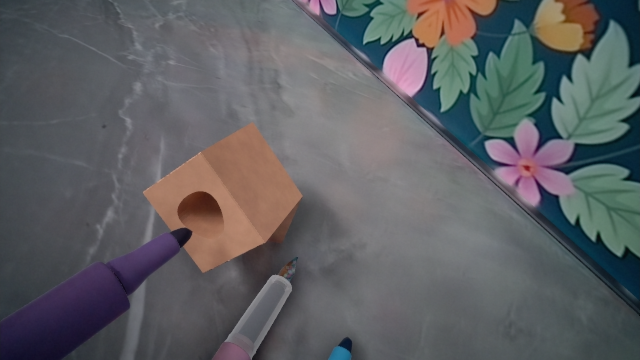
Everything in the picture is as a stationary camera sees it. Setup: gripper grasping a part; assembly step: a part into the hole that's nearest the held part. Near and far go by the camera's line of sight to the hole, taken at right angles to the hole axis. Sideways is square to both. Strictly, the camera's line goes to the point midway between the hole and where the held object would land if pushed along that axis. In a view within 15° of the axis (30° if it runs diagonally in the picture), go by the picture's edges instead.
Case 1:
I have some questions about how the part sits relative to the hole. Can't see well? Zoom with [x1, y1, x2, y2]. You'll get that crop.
[0, 30, 330, 360]
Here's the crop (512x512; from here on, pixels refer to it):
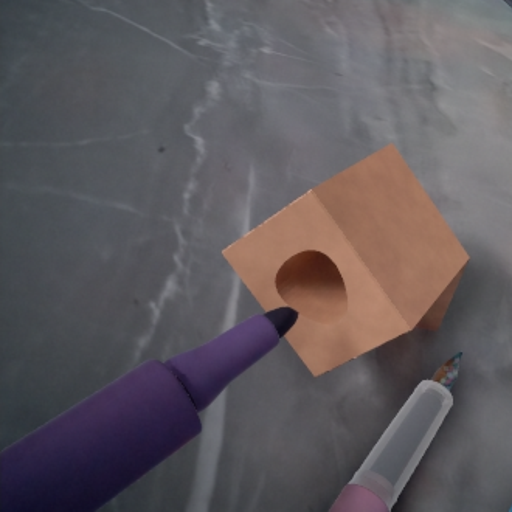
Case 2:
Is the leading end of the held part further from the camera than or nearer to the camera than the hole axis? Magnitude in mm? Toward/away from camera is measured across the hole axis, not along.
3.8 mm nearer
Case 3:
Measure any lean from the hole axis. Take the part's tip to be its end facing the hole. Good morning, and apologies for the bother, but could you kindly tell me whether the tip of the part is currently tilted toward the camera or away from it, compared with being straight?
Toward
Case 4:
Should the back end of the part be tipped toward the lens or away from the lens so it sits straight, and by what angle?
Toward the lens, 20.8°
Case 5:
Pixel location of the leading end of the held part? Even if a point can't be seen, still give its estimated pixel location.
(297, 310)
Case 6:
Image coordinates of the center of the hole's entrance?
(312, 288)
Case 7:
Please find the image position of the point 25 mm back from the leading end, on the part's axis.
(181, 389)
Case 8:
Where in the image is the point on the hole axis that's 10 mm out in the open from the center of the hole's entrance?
(285, 310)
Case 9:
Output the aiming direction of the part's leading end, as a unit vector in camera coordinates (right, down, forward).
[0.58, -0.46, 0.67]
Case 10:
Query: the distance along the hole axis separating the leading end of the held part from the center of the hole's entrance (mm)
11.3
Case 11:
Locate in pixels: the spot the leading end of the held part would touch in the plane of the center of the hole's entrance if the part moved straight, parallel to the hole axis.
(327, 284)
